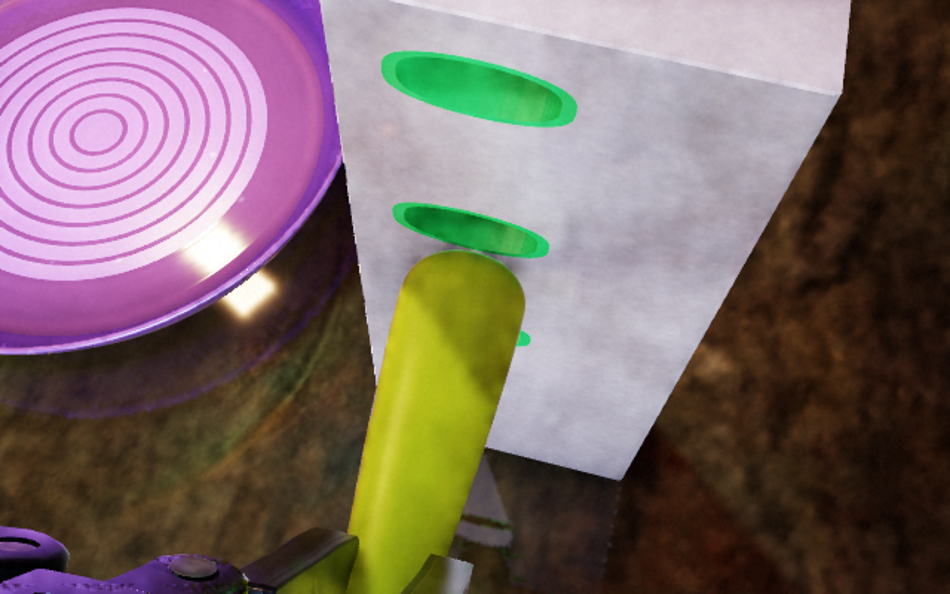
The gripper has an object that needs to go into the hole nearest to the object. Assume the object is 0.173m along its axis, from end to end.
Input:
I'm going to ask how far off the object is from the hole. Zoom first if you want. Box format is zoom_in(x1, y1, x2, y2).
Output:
zoom_in(210, 44, 760, 594)
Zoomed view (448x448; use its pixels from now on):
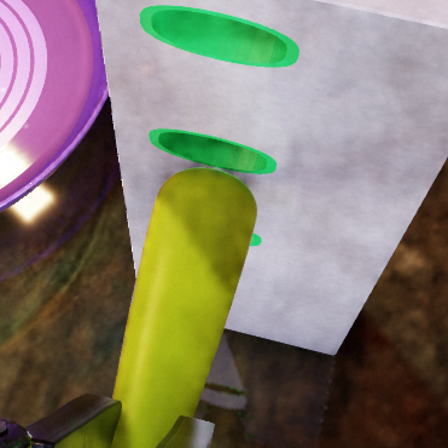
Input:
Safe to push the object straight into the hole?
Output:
Not yet. Tilt the object's back end 7° further from the camera, pivoting on its leading end. Move the object 2.1 mm to the left and 6.4 mm nearer to the camera. Then slide it straight in.
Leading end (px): (216, 171)
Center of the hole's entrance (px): (212, 151)
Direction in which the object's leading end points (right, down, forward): [0.22, -0.81, 0.55]
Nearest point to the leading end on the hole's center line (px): (211, 155)
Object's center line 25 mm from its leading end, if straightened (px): (188, 268)
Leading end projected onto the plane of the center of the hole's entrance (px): (217, 167)
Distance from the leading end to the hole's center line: 6.7 mm
